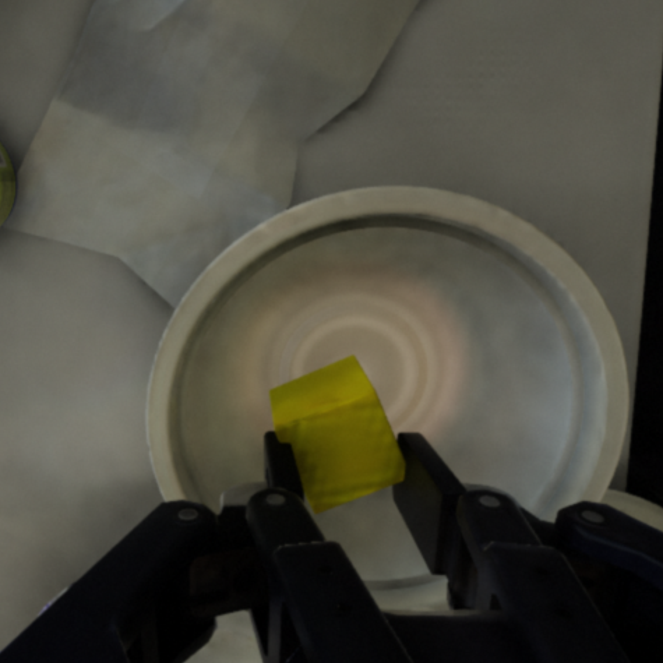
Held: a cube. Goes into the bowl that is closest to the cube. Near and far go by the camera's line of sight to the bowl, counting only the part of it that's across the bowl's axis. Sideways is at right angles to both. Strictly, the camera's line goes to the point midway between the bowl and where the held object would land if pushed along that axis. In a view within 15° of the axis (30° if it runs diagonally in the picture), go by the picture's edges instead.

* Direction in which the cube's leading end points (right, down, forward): [0.01, -0.30, 0.95]
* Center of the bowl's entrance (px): (381, 430)
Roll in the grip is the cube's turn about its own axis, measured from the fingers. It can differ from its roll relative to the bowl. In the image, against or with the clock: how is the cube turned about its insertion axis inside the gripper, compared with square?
against the clock
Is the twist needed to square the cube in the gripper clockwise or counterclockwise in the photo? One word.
clockwise
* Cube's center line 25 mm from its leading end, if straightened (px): (338, 446)
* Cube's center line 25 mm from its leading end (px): (341, 448)
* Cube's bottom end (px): (327, 410)
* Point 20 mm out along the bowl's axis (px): (395, 459)
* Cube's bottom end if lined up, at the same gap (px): (383, 433)
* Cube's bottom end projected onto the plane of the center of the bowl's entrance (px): (326, 407)
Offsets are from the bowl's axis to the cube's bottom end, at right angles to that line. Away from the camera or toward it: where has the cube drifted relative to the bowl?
Toward it
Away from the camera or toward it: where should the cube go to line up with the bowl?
Away from it
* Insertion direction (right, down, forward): [0.05, -0.28, 0.96]
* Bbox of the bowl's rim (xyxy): [171, 214, 600, 605]
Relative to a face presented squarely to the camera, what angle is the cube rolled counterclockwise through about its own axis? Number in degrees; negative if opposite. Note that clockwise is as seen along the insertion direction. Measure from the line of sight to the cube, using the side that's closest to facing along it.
+4
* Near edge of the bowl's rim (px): (304, 232)
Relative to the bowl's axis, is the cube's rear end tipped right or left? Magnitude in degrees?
Right, 1 degree
